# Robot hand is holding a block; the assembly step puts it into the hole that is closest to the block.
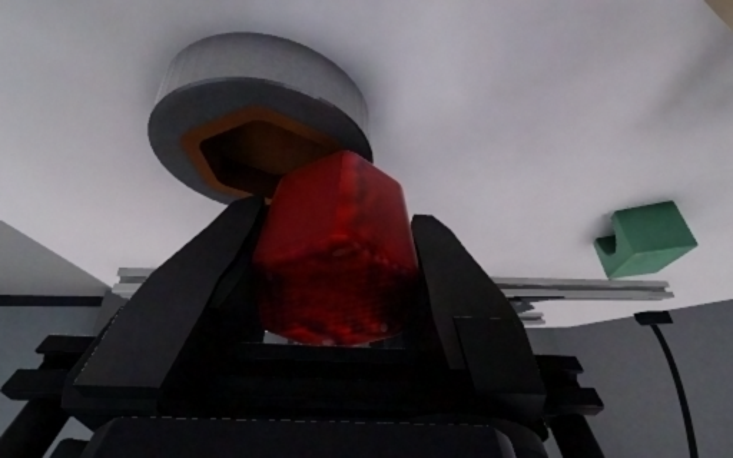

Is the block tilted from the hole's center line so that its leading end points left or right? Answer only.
right
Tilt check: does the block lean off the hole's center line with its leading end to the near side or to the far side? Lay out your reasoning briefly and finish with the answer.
If it were straight, the block would be seen about 61° from end-on
It's seen about 34° from end-on
Its back end leans 61 - 34 = 27° to the near side, so its leading end points to the far side
Final answer: far side
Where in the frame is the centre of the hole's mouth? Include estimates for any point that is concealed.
(270, 167)
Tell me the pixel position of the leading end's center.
(341, 208)
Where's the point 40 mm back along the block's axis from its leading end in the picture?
(332, 302)
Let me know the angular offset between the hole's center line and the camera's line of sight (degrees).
55°
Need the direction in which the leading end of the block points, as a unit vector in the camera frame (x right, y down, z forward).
[-0.01, -0.62, 0.79]
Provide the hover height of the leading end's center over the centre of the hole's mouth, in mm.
15.9 mm
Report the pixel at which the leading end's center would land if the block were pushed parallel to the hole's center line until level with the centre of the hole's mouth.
(340, 170)
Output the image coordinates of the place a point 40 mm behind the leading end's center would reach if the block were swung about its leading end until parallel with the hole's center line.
(342, 330)
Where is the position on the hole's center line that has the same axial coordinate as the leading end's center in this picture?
(266, 206)
